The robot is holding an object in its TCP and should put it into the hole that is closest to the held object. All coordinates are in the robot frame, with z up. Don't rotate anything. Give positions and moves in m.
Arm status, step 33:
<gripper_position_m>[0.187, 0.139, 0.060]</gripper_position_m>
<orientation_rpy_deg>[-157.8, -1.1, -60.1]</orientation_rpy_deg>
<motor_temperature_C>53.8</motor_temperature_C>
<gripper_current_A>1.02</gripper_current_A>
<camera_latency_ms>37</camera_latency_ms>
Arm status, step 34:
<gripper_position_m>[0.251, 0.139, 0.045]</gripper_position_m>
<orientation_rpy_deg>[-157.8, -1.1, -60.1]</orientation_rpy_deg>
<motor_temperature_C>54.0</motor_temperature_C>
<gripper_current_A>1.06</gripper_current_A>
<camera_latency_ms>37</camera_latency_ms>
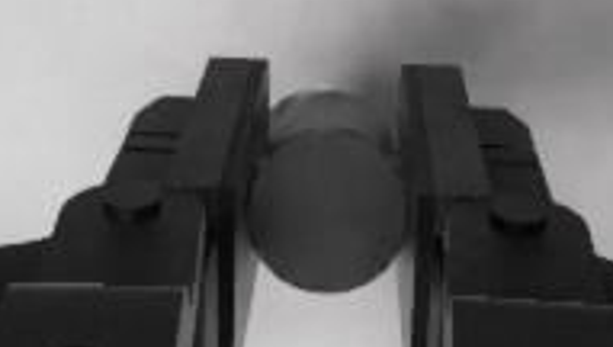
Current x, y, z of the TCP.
[0.251, 0.139, 0.045]
